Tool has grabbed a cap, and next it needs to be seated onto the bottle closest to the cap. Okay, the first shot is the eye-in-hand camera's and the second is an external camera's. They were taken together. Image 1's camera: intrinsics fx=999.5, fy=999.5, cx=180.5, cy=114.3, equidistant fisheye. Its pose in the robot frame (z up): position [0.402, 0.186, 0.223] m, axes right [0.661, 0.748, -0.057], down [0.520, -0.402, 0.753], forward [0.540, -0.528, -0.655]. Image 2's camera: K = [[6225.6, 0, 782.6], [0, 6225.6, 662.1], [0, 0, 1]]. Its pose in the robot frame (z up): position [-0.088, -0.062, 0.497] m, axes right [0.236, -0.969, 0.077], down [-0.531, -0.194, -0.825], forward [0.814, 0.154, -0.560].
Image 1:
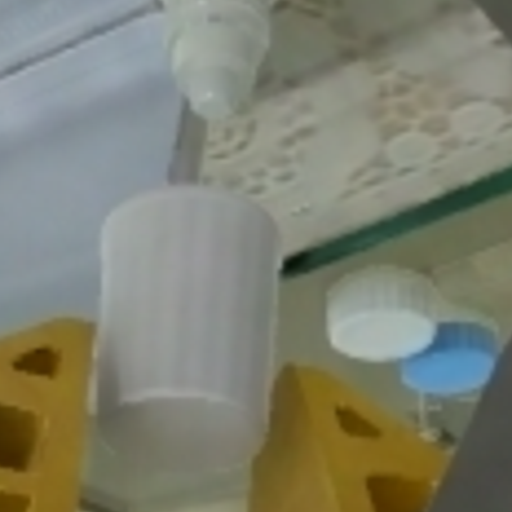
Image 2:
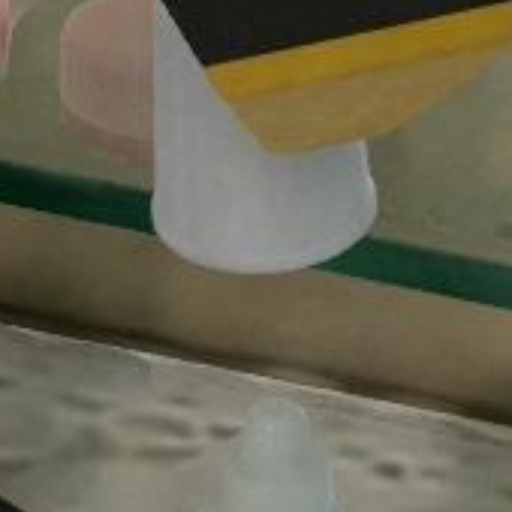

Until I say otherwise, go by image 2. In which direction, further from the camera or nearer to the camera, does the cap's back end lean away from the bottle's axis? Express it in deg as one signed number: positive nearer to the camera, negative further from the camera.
3
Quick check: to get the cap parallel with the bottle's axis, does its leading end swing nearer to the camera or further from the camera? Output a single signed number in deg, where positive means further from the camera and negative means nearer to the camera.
-3
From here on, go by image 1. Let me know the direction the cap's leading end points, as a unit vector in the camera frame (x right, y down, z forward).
[0.05, -0.68, 0.73]
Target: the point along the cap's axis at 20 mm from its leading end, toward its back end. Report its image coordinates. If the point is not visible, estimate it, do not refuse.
[185, 368]
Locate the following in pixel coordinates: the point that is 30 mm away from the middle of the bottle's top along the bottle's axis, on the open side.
[205, 274]
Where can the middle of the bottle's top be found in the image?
[213, 109]
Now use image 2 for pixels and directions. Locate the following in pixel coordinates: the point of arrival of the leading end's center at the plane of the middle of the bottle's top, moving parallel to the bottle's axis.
[257, 424]
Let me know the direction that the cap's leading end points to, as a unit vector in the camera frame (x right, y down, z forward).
[0.02, 0.79, 0.61]
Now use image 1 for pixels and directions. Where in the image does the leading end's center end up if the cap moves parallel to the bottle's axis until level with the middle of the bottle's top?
[201, 93]
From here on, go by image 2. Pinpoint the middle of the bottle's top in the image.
[276, 408]
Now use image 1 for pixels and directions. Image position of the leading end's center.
[192, 244]
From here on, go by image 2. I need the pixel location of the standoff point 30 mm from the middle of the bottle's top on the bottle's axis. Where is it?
[285, 178]
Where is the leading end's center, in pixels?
[264, 213]
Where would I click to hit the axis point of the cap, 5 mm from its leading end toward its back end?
[261, 174]
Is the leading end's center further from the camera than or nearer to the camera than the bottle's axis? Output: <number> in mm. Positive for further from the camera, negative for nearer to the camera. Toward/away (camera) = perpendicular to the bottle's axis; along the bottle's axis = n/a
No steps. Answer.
-4
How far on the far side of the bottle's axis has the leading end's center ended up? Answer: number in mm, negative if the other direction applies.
-4
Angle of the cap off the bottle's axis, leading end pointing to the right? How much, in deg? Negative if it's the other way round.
5
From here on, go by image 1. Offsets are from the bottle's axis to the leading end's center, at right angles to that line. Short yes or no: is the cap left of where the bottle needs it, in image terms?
Yes
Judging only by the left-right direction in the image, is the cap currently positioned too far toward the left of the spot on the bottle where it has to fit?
Yes
